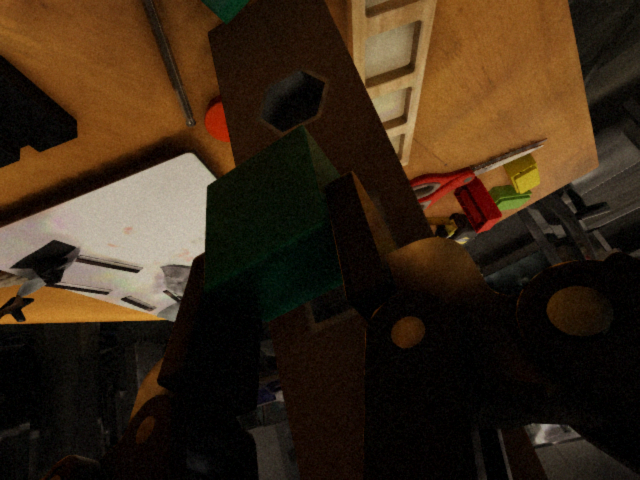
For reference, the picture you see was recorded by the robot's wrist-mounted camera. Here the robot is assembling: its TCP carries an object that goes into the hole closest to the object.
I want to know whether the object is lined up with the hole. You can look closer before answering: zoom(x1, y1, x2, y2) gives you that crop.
zoom(170, 80, 490, 400)
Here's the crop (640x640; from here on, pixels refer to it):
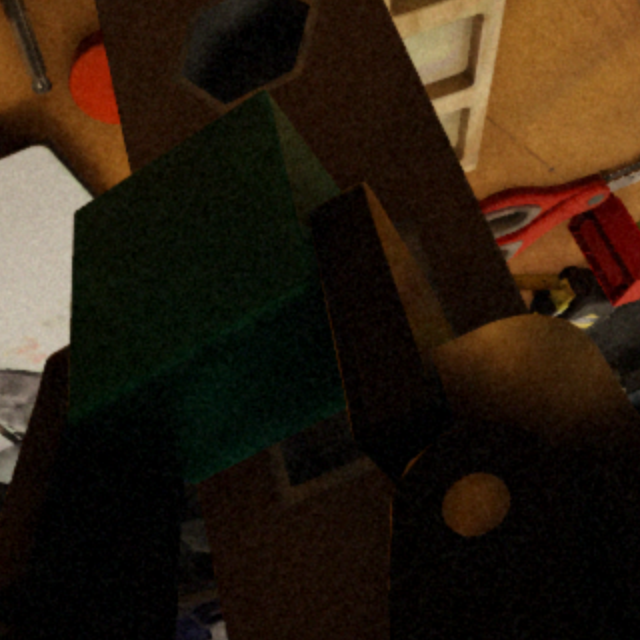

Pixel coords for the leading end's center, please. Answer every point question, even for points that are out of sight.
(275, 335)

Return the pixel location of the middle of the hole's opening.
(348, 357)

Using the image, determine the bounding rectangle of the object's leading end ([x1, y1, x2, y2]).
[177, 199, 407, 485]

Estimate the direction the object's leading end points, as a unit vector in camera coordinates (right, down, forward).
[0.49, 0.45, 0.75]

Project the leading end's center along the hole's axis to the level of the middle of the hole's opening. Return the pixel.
(332, 379)

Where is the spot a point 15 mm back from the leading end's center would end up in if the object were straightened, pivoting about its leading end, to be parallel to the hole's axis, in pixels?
(227, 298)

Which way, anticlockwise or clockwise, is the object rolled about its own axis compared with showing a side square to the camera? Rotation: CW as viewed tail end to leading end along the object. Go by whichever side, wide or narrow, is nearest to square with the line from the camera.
clockwise

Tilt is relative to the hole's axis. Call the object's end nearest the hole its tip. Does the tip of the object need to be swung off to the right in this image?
No.

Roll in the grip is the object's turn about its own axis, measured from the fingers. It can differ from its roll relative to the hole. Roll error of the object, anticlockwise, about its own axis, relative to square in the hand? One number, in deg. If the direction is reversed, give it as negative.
-1

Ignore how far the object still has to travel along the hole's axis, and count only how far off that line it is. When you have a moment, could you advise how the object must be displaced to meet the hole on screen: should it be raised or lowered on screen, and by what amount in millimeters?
Raised, 3.6 mm

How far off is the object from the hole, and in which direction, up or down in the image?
3.6 mm down

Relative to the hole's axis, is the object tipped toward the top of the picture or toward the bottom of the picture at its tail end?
up

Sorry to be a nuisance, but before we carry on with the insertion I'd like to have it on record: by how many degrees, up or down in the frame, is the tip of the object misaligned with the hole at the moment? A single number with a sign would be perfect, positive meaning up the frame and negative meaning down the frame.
-10°
